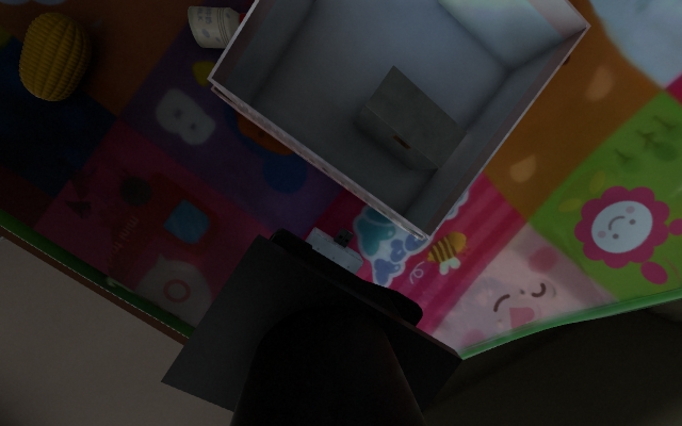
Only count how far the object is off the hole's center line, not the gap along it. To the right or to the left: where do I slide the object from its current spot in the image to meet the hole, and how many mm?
To the left, 7.3 mm

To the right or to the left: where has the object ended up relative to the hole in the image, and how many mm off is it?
To the right, 7.3 mm
